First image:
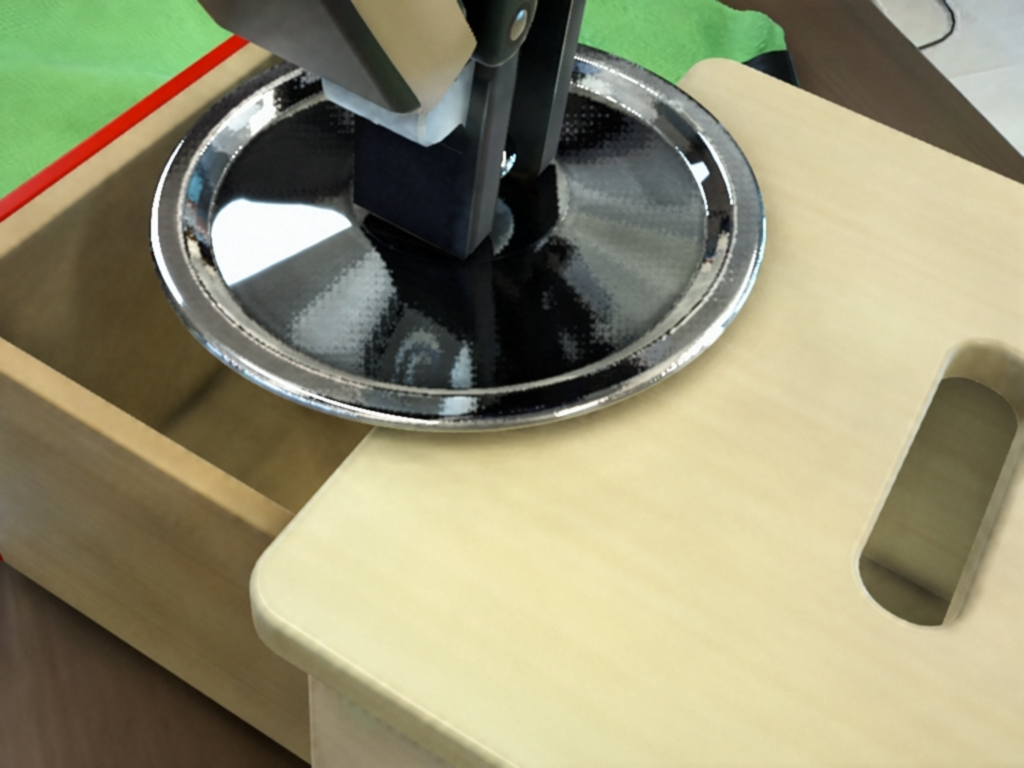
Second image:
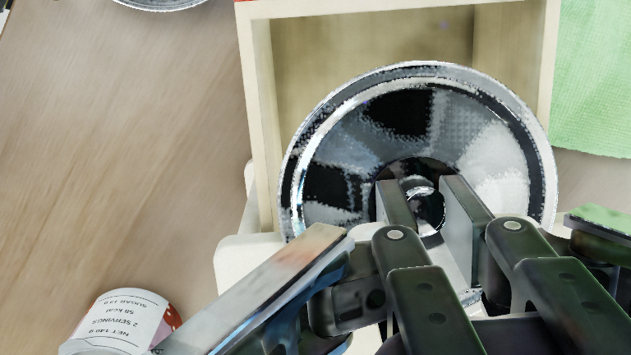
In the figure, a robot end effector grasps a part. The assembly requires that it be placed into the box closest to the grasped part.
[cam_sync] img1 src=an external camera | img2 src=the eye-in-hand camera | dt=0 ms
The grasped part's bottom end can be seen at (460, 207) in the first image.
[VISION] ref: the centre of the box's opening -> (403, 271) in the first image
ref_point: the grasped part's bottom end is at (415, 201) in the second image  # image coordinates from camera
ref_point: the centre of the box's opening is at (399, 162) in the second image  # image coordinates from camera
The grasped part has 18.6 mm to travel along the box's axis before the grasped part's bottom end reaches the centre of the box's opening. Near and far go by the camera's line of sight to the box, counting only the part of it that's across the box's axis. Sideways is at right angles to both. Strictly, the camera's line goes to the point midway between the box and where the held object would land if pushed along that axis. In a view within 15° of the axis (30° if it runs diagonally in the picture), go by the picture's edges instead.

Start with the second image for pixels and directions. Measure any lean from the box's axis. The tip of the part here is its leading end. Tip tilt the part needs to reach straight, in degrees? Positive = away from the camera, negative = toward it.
-6°

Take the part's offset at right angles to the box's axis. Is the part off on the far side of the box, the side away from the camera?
Yes

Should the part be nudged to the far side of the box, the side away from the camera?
No
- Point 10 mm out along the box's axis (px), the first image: (406, 230)
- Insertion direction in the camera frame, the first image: [-0.12, 0.62, 0.78]
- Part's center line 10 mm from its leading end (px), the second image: (421, 210)
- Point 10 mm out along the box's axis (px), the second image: (404, 171)
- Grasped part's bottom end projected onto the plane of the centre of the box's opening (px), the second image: (405, 182)
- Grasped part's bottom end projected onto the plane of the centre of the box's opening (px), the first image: (451, 284)

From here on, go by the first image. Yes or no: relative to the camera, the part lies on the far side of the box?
No

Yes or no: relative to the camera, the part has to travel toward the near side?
No
